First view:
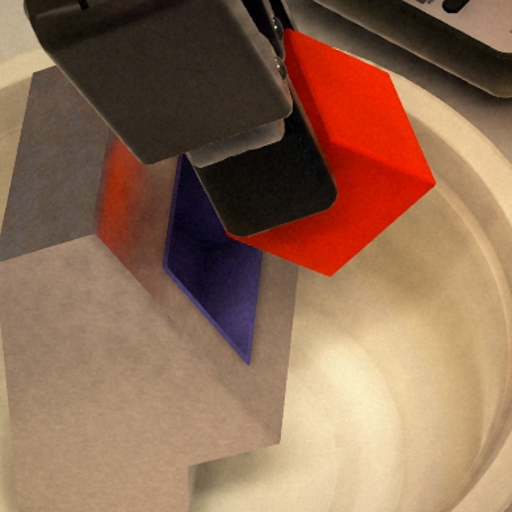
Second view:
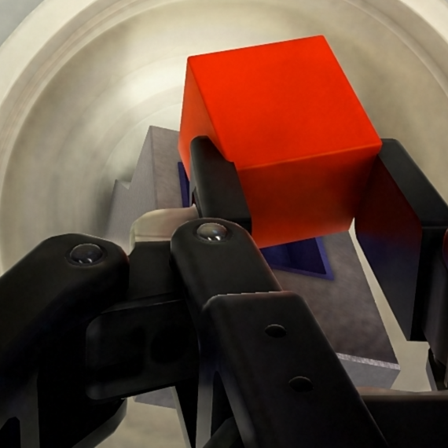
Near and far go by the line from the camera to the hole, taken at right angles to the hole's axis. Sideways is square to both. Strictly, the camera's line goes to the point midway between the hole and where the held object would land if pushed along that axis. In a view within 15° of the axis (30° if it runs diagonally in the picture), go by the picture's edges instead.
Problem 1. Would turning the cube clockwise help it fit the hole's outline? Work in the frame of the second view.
Yes.

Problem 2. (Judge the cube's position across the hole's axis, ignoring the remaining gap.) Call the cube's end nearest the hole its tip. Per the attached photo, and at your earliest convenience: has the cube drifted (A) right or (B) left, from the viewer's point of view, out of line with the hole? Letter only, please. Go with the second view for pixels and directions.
B

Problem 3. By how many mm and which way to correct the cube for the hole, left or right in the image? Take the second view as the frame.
0.7 mm right

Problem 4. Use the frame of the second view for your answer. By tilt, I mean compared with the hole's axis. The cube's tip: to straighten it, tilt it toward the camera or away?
Toward, by 22°.

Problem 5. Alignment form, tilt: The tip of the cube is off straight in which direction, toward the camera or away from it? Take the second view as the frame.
The tip is off straight by 22° away from the camera.

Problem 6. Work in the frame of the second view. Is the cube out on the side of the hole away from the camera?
No

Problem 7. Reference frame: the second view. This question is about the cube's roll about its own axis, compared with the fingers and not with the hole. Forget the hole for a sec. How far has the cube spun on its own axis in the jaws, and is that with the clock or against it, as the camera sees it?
13 degrees against the clock

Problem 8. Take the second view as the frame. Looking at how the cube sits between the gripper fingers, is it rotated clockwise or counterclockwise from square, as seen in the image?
Counterclockwise

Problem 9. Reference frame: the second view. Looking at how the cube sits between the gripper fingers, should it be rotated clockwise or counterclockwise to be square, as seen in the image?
Clockwise

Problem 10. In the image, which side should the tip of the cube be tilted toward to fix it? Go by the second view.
Left
